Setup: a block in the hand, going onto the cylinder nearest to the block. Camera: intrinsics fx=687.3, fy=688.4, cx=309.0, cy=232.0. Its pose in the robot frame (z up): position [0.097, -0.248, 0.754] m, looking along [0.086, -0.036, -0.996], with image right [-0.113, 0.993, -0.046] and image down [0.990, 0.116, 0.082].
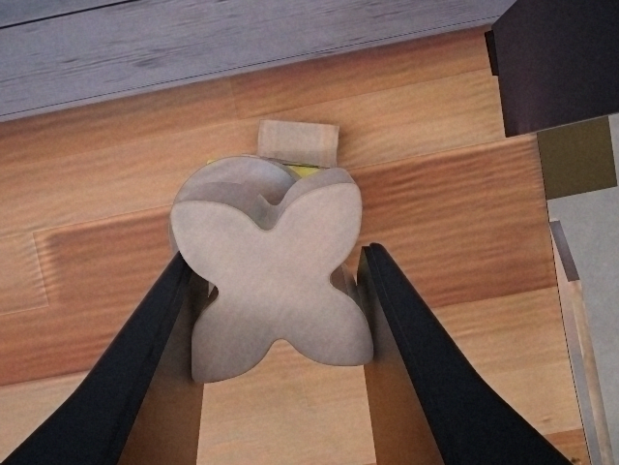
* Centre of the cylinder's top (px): x=240, y=230
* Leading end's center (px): x=280, y=248
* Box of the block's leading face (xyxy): [194, 165, 363, 328]
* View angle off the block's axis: 11 degrees
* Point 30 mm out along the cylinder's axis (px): x=211, y=246
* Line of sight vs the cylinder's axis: 9 degrees
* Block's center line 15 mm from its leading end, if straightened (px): x=270, y=260
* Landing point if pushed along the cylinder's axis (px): x=289, y=238
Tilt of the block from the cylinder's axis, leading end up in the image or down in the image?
Up
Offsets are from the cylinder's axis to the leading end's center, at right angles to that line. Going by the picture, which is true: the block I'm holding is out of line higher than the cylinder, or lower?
lower
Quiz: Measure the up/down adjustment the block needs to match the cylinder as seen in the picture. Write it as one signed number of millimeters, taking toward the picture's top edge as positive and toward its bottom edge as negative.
+1.5 mm
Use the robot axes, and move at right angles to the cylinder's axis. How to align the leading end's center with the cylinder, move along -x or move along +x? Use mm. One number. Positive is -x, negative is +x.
0.5
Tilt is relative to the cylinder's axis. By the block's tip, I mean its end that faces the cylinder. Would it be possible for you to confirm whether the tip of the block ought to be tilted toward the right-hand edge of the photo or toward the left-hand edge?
It ought to be tilted toward the right-hand edge.
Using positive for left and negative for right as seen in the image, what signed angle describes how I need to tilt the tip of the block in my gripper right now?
-3°
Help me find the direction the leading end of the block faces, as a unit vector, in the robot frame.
[-0.08, -0.06, -0.99]
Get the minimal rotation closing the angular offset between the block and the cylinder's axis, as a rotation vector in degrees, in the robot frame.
[4, -5, 0]
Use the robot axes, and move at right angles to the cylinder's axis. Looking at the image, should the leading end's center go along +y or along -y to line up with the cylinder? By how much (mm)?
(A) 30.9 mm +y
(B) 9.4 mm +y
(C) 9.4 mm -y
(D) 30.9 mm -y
C
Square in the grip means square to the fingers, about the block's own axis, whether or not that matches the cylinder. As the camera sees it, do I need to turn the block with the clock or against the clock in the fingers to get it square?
with
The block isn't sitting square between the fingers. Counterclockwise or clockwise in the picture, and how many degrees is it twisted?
Counterclockwise, 5°
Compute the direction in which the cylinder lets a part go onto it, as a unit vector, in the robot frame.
[0.00, 0.00, -1.00]
